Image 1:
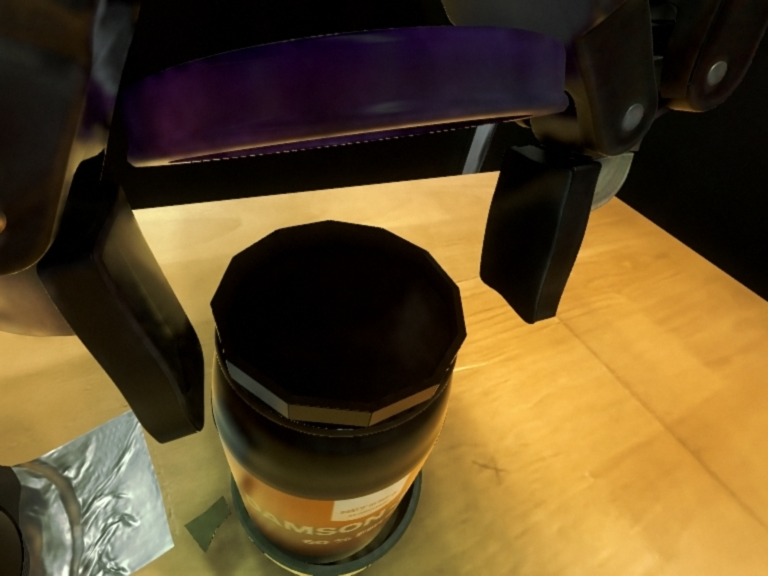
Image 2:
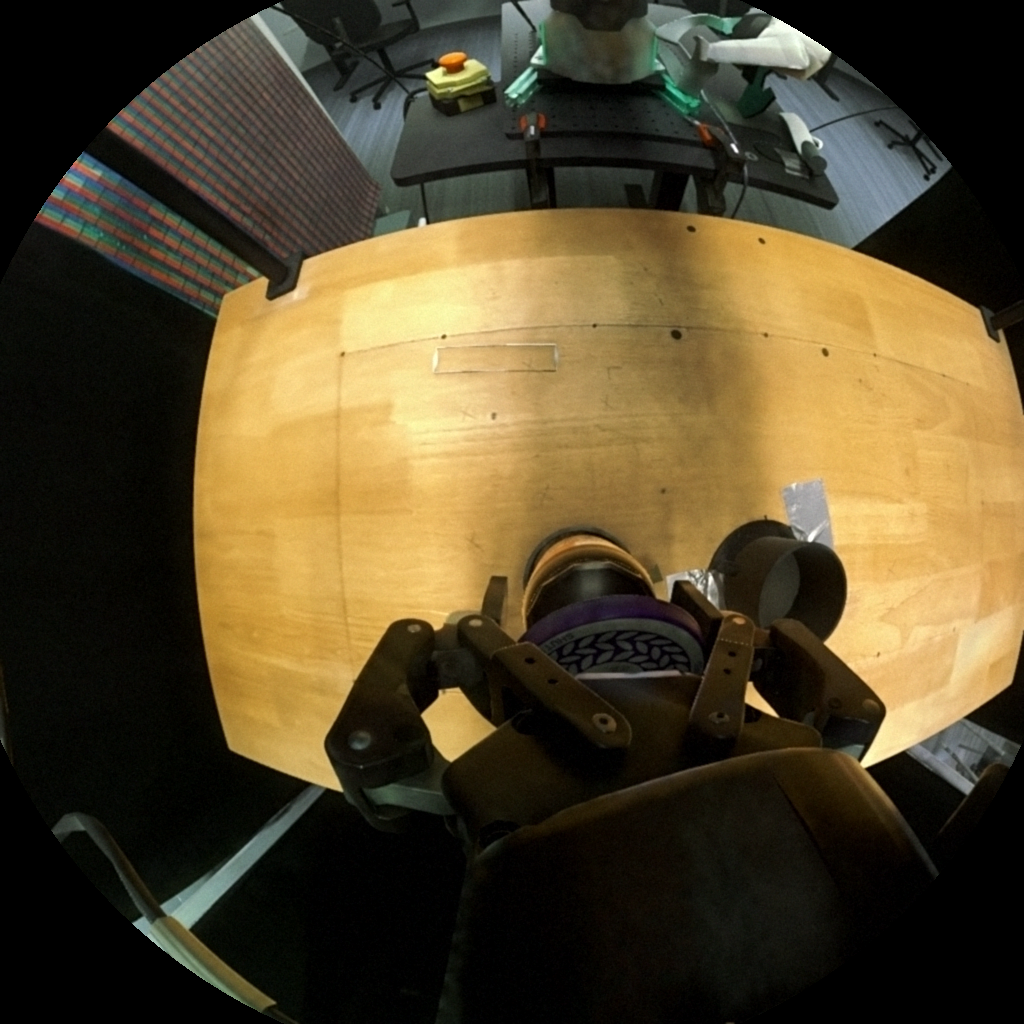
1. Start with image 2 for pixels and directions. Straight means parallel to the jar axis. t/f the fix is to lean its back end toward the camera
true

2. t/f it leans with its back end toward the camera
false

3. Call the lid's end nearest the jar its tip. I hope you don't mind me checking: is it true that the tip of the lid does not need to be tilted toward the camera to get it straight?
Yes

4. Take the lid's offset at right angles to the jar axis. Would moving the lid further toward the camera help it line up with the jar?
Yes

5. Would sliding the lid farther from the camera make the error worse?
Yes
